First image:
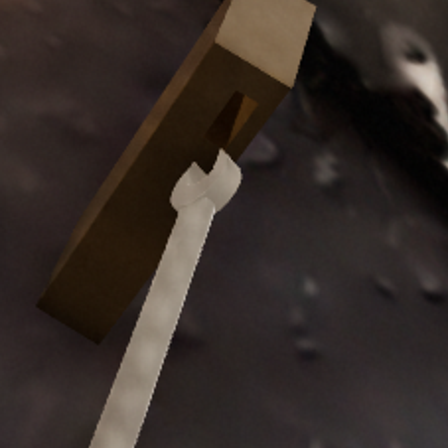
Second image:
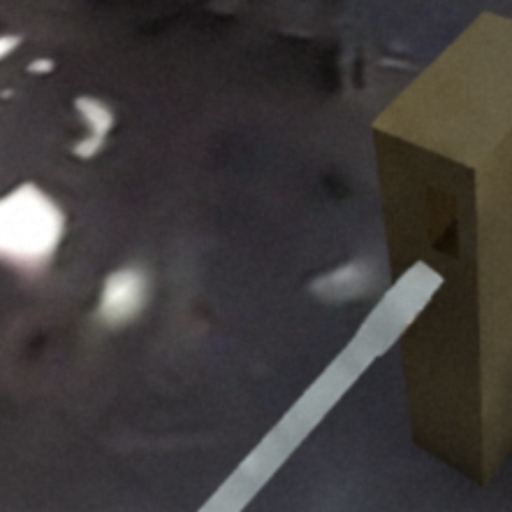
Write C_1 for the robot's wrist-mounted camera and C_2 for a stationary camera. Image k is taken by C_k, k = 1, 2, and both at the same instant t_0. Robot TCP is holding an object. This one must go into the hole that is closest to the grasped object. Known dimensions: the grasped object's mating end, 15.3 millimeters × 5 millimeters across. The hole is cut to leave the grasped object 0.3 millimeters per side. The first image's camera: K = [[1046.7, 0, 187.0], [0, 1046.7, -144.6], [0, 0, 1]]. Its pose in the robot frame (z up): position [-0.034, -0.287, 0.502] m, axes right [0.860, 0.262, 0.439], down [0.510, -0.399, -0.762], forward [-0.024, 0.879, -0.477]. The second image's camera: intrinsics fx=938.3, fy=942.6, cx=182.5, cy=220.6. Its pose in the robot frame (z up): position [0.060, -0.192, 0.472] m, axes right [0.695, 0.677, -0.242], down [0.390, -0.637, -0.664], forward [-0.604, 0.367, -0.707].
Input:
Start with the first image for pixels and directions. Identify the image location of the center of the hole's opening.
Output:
[230, 120]
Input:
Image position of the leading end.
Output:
[214, 162]
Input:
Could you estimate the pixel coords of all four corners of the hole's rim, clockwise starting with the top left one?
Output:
[236, 89], [259, 103], [224, 150], [203, 136]
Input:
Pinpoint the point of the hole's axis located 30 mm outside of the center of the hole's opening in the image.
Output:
[195, 217]
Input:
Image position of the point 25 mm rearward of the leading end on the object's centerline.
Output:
[184, 247]
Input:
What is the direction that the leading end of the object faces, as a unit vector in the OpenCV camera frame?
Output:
[0.26, -0.39, 0.88]
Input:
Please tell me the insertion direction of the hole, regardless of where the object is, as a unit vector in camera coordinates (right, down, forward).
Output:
[0.26, -0.40, 0.88]
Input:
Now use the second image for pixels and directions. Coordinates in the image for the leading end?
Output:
[425, 279]
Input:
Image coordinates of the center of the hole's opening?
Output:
[442, 223]
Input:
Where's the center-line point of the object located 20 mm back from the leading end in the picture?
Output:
[350, 363]
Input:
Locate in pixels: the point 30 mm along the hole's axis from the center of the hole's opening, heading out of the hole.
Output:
[328, 350]
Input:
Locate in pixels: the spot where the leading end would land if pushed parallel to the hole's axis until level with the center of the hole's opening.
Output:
[450, 250]
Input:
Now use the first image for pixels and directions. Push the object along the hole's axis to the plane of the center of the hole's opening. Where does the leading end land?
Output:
[222, 141]
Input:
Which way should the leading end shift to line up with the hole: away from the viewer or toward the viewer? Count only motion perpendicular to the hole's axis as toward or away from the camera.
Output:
Toward
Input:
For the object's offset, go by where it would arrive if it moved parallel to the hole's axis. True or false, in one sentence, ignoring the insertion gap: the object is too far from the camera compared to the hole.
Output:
True, it is too far from the camera.
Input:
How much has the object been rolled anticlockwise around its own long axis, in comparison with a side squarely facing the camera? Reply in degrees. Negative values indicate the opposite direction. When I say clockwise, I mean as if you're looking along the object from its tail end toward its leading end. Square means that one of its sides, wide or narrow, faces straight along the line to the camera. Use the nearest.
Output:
-35
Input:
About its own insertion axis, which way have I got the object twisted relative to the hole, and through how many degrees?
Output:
Clockwise, through 23 degrees.
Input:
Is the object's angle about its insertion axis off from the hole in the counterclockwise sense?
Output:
No.
